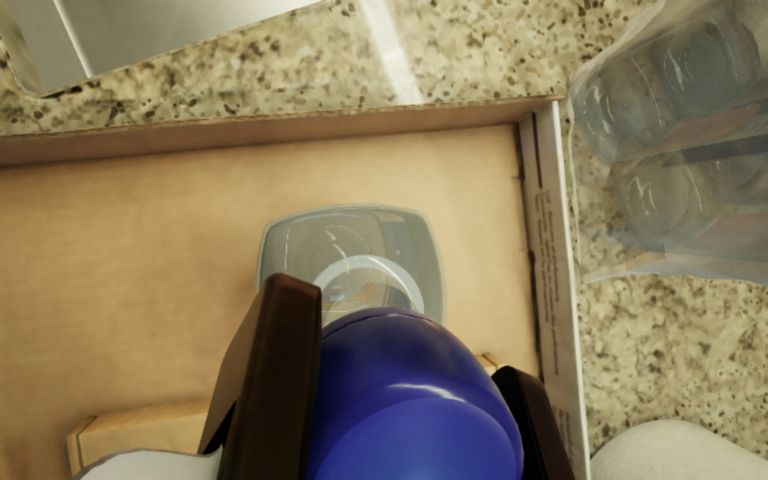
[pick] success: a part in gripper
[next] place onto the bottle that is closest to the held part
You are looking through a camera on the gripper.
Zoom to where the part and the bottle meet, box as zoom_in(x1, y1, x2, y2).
zoom_in(130, 160, 450, 480)
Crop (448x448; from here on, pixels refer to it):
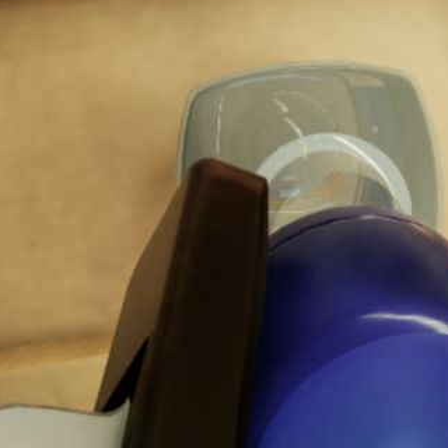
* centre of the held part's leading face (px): [346, 325]
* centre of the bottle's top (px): [341, 240]
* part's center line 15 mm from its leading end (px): [380, 411]
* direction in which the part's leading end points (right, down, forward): [-0.23, -0.25, 0.94]
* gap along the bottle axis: 36.3 mm
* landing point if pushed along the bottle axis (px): [314, 249]

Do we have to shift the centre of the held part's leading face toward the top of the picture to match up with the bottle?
yes

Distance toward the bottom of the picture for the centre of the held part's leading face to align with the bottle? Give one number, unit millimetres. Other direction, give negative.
-1.3

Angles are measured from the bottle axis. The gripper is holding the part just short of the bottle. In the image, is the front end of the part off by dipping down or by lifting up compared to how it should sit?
up

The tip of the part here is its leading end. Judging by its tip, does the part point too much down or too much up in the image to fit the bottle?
up
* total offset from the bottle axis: 4.6 mm
